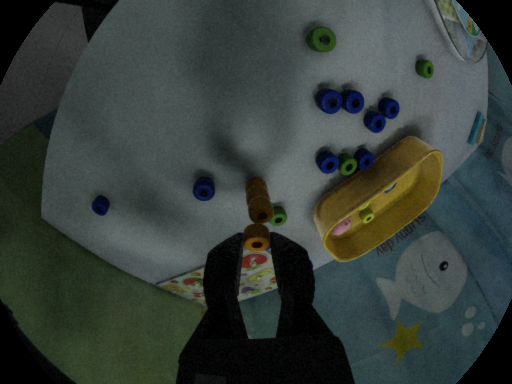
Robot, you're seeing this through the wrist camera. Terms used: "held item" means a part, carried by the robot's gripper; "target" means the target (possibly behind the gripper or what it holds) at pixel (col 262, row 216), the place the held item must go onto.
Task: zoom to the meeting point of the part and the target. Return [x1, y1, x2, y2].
[220, 170, 320, 270]
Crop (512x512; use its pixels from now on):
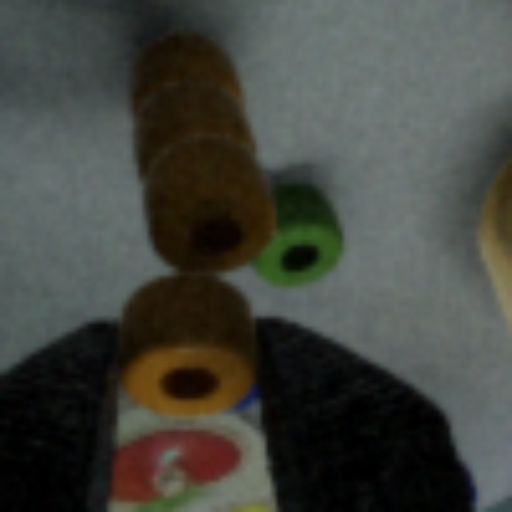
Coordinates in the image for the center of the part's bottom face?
[186, 309]
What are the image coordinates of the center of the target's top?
[215, 237]
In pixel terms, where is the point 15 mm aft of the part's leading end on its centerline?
[188, 367]
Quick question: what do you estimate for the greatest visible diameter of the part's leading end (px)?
126 px
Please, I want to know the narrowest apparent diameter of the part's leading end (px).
79 px
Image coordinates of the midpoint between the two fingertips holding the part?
[186, 330]
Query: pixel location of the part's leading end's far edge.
[195, 347]
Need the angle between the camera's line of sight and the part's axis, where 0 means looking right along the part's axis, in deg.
51°
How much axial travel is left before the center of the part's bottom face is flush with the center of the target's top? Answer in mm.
11.4 mm
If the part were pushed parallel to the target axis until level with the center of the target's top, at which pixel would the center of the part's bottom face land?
[178, 269]
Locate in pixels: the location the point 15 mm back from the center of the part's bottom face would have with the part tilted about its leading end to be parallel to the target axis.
[197, 367]
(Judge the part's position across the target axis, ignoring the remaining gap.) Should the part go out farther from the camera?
No
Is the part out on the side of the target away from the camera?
Yes
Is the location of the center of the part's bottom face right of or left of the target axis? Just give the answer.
left
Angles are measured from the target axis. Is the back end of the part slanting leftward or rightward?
It slants leftward.
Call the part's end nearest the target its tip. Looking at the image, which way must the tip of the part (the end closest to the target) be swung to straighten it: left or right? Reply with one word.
left
